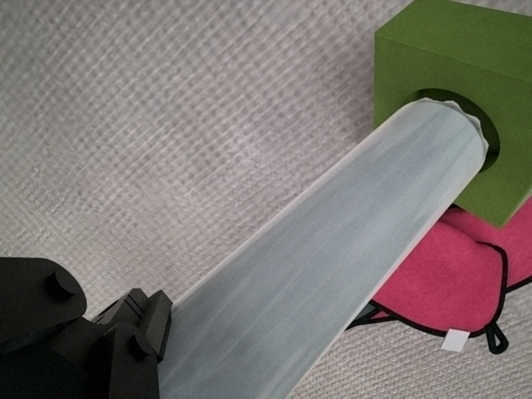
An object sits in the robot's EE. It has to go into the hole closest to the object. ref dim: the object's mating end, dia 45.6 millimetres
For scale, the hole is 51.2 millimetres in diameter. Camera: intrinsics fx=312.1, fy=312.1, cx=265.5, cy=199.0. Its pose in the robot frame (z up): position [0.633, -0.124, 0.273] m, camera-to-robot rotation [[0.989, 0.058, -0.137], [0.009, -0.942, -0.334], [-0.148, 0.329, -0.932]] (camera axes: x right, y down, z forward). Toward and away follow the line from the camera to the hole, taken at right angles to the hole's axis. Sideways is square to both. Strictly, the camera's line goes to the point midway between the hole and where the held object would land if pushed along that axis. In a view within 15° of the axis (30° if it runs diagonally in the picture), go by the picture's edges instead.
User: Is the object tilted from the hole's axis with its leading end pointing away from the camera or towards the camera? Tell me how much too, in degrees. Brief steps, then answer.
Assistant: If it were straight, the object would be seen about 52° from end-on
It's seen about 41° from end-on
Its rear end leans 52 - 41 = 11° towards the camera, so its leading end points away from the camera
Final answer: Away, 11°
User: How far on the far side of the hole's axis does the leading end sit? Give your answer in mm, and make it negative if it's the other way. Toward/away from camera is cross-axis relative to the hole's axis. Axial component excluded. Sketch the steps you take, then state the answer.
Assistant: Leading end at (435, 140), hole at (443, 134)
Gap along the axis ≈ 7.4 mm
Pushed straight in, it lands at (445, 131)
Its miss has a component of 4.1 px towards the camera
Scale that way ≈ 1.49 px/mm
Offset = 4.1 / 1.49 = 2.8 mm
Final answer: -2.8
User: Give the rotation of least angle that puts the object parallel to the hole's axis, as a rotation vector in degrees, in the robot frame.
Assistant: [8, -7, 3]
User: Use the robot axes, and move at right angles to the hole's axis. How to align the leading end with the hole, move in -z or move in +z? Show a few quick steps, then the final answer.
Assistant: Move down in the image ≈ 0.2 mm, along [0.74, -0.58, 0.35]
Move away from the camera ≈ 2.8 mm, along [-0.09, -0.60, -0.80]
z: 0.2 × 0.35 + 2.8 × -0.8 = -2.2 mm
Final answer: -z
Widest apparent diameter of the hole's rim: 110 px
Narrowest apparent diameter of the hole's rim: 75 px
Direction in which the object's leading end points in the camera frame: [0.72, -0.59, 0.37]
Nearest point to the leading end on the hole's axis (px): (433, 143)
